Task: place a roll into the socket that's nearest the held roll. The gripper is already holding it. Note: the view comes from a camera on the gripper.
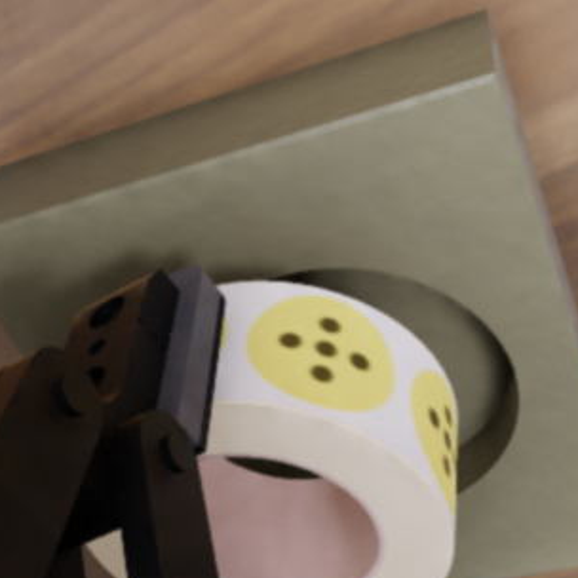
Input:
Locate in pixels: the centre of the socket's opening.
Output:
(348, 404)

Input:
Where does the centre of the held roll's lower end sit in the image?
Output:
(284, 410)

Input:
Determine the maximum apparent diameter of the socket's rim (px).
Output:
336 px

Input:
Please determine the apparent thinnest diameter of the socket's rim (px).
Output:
247 px

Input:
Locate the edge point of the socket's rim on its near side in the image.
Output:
(369, 270)

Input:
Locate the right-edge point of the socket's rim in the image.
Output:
(515, 427)

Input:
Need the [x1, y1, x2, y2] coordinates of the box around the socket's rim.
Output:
[183, 268, 519, 517]

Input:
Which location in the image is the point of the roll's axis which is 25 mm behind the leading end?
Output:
(262, 523)

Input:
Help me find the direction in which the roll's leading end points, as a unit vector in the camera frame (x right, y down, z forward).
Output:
[0.12, -0.62, 0.77]

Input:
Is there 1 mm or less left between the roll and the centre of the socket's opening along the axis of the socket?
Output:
no

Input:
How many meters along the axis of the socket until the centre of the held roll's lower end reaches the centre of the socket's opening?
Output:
0.0130 m

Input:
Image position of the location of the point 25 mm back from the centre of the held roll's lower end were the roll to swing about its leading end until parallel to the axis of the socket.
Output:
(266, 516)

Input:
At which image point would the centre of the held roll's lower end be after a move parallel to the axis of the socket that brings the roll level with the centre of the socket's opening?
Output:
(292, 364)

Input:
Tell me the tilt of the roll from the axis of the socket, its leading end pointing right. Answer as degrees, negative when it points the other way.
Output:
1

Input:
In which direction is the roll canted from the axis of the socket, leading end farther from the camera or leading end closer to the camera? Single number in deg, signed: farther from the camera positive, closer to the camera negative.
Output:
-4

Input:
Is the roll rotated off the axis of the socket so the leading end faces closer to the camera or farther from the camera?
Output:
closer

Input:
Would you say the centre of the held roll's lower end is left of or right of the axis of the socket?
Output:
left

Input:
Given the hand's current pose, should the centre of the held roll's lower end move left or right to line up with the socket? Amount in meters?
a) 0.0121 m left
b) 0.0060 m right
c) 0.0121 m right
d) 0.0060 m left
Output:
c

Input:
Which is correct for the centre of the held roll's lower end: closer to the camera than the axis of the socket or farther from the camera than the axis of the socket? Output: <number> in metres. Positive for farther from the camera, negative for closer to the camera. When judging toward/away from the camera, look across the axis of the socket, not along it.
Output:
-0.0086

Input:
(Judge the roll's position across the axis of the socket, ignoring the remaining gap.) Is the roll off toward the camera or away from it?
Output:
toward

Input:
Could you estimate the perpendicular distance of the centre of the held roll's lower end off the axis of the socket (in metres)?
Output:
0.0148 m
